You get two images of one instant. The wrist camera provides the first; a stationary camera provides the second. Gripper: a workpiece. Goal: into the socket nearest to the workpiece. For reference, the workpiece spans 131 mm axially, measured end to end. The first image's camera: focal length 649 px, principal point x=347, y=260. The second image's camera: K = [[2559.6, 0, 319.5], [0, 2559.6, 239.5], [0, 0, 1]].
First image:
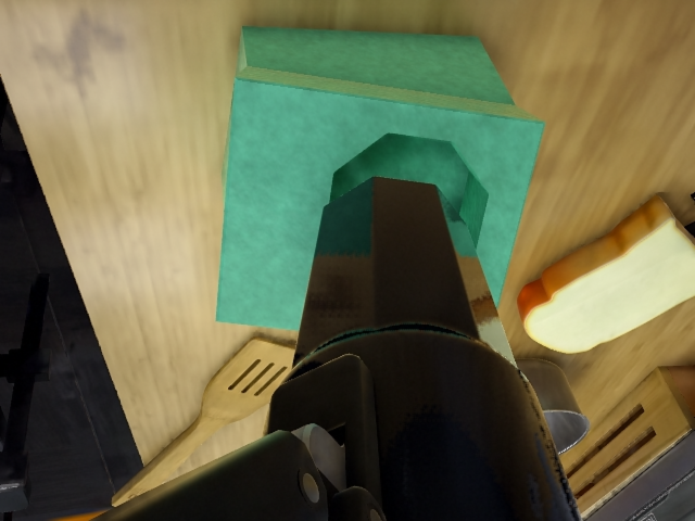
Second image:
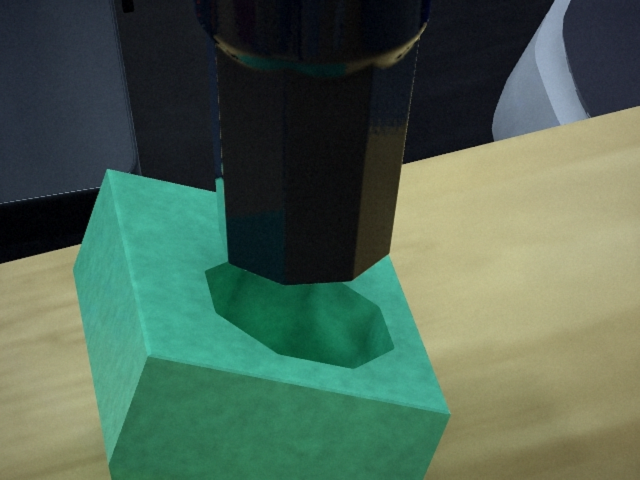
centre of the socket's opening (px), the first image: x=406, y=214
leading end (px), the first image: x=390, y=239
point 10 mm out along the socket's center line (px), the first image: x=409, y=222
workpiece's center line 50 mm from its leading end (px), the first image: x=396, y=341
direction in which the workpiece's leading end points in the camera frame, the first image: [0.01, -0.63, 0.78]
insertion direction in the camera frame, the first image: [-0.03, -0.37, 0.93]
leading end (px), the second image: x=303, y=242
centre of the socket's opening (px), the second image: x=299, y=309
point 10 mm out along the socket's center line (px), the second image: x=309, y=283
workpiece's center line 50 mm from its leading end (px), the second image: x=308, y=100
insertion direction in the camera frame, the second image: [-0.32, 0.84, 0.44]
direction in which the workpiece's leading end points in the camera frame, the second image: [-0.03, 0.86, 0.51]
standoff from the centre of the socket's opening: 20 mm
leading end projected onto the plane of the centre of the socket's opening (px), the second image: x=283, y=294
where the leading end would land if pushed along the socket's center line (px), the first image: x=385, y=221

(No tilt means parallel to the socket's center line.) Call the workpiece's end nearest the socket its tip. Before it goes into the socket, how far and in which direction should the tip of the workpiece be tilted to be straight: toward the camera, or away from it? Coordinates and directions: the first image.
15° away from the camera

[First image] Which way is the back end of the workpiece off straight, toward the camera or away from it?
Away from the camera, by 15°.

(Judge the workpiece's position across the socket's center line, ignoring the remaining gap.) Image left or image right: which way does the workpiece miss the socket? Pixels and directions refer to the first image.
Image left

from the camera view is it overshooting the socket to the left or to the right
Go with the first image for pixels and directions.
to the left

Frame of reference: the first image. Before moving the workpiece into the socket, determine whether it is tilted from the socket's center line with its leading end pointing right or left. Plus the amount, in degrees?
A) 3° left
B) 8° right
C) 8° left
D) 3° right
B

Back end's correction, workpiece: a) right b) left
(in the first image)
a
